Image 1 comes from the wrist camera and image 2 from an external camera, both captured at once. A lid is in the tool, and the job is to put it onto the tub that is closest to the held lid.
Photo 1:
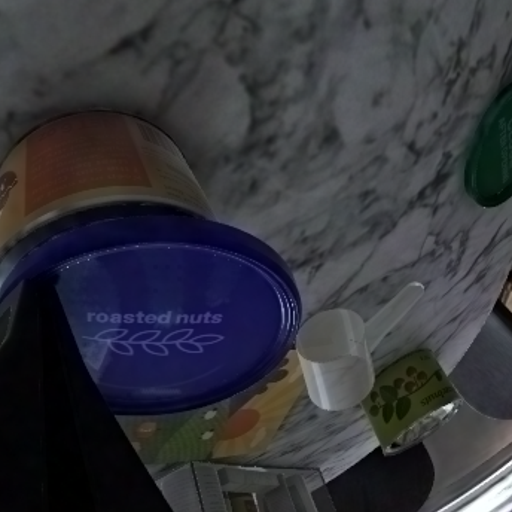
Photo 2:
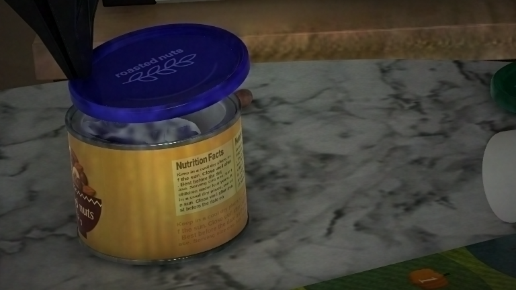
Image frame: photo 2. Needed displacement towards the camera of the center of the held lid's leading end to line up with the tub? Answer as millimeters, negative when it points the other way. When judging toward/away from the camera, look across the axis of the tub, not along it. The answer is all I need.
8.1

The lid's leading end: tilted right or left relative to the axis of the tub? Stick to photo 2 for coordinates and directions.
right

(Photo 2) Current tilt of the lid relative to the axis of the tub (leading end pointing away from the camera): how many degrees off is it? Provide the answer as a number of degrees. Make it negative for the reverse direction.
7

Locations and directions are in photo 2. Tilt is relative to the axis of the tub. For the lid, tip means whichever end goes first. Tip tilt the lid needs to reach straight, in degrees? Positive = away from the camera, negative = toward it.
-7°
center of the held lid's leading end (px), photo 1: (148, 330)
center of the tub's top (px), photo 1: (114, 312)
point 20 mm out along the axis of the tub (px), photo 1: (124, 363)
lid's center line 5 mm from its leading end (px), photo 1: (149, 344)
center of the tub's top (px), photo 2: (153, 110)
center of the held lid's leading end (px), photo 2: (160, 78)
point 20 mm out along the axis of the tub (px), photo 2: (149, 71)
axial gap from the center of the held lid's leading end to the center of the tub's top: 13.0 mm
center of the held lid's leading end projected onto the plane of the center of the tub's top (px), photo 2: (162, 103)
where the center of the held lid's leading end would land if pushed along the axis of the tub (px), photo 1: (140, 298)
